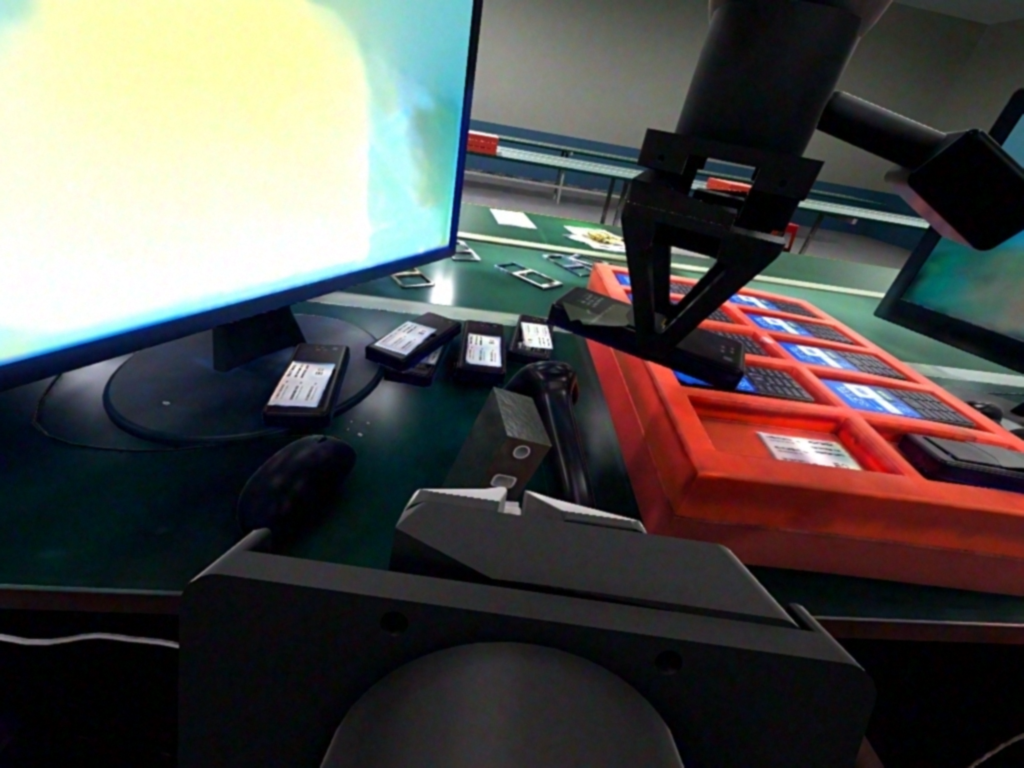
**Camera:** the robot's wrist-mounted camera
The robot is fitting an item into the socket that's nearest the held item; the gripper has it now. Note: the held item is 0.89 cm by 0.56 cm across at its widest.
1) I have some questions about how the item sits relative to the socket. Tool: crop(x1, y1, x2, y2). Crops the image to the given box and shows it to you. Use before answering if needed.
crop(460, 430, 560, 530)
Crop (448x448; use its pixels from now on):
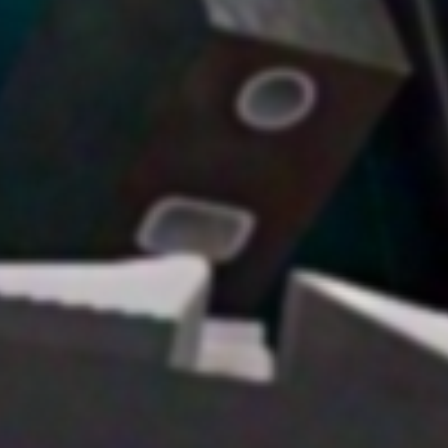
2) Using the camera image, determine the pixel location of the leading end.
[227, 326]
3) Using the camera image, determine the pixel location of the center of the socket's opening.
[195, 230]
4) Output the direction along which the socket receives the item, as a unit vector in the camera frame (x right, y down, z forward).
[-0.20, -0.55, 0.81]
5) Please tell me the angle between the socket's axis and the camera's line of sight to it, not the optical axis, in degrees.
49°
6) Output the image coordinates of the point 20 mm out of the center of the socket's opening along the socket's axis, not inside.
[233, 383]
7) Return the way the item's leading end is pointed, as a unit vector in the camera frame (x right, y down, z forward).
[0.03, -0.32, 0.95]
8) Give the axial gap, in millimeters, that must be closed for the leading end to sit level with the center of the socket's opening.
18.2 mm
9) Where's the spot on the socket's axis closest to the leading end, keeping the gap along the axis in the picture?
[229, 368]
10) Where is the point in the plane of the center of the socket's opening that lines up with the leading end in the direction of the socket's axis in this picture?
[192, 189]
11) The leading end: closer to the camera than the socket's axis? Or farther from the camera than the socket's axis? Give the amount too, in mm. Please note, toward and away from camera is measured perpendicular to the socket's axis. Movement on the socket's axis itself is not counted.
closer, 6.3 mm
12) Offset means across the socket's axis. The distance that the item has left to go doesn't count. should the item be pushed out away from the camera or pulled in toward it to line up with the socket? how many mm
pushed out away from the camera, 6.3 mm
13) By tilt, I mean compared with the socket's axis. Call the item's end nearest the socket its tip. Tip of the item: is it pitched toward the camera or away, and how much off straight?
Away, 18°
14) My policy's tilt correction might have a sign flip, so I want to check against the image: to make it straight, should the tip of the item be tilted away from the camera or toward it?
The tip should be tilted toward the camera.
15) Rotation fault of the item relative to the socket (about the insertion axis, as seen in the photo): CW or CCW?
CCW
